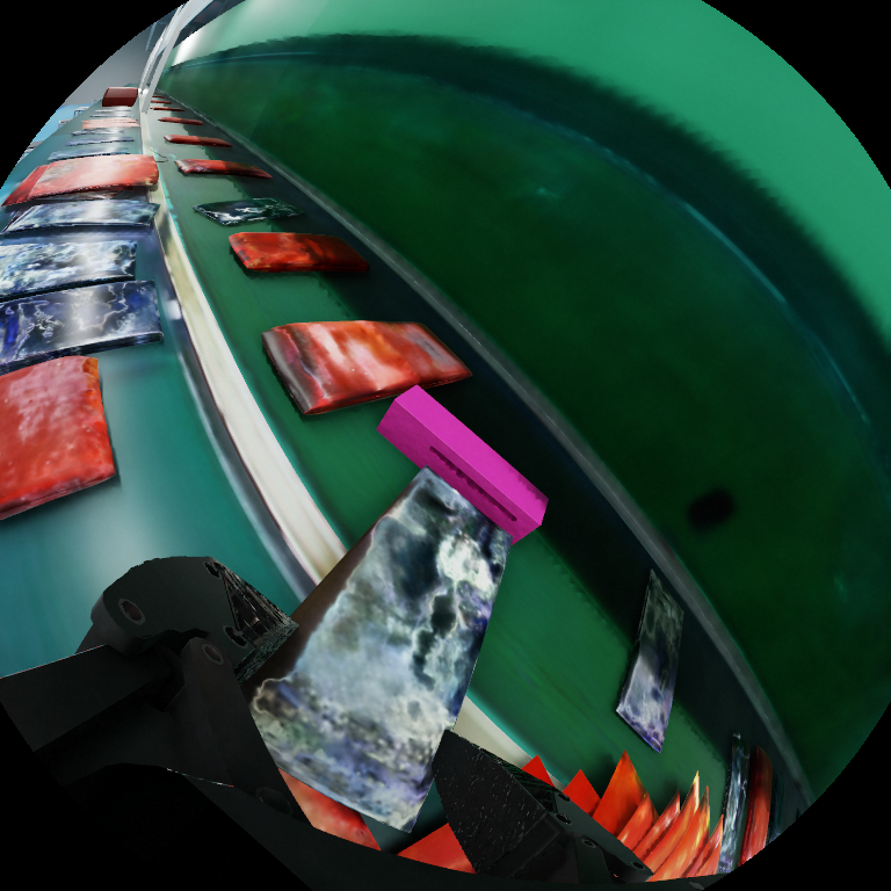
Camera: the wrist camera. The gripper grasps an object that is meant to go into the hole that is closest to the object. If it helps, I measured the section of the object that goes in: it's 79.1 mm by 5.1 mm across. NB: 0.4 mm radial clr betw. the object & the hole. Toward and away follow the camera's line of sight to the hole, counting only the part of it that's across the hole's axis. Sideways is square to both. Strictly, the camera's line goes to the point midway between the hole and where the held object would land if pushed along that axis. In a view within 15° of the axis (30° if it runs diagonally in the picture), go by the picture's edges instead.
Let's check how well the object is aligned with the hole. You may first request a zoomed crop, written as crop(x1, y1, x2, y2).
crop(150, 401, 640, 891)
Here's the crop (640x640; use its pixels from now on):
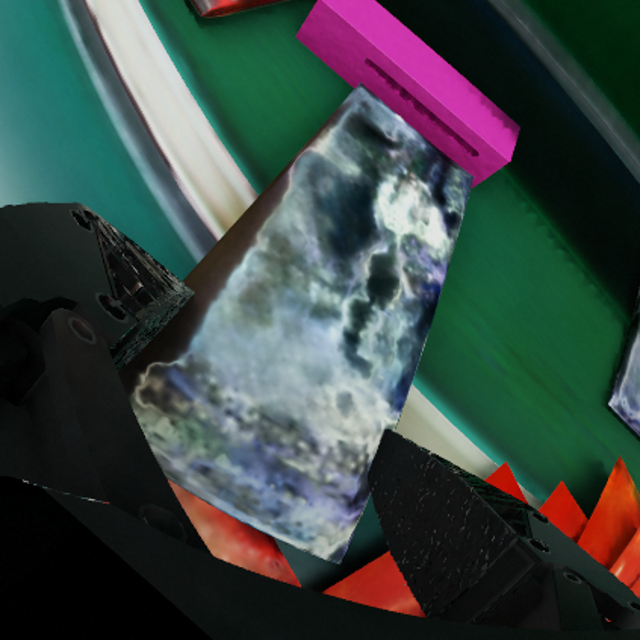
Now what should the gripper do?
Swing the object's back end 2.3° to the left and 9.2° further from the camera, pivoting on its leading end. Move the object 0.43 cm to the left and 0.75 cm nearer to the camera. Then slide it straight in.
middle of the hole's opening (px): (422, 109)
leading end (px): (417, 131)
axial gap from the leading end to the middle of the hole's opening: 0.86 cm
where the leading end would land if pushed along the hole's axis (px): (423, 122)
